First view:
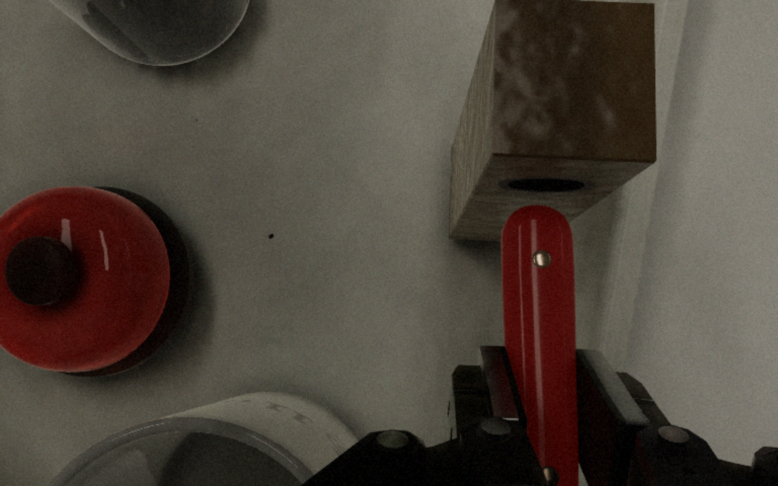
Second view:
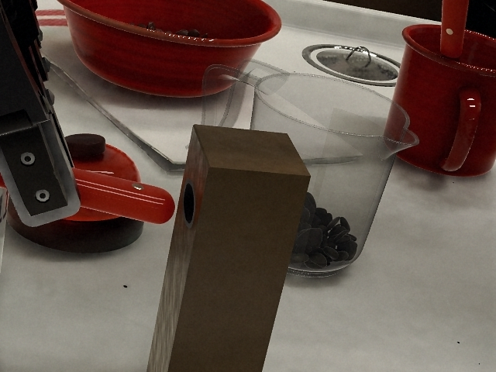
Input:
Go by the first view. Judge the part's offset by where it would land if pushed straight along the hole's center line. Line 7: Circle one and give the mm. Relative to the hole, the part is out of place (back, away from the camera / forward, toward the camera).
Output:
Back, away from the camera, 3.5 mm
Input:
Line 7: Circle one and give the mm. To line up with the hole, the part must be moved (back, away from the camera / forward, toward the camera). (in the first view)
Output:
Forward, toward the camera, 3.5 mm
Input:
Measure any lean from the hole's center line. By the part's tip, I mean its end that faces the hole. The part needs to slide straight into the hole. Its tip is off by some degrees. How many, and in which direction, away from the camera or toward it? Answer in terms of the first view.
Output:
9 degrees, away from the camera.
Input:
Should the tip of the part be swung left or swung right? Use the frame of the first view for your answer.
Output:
It should be swung right.
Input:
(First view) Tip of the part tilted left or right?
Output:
Left
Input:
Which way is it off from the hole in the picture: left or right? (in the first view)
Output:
Left
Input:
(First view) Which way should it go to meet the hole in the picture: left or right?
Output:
Right
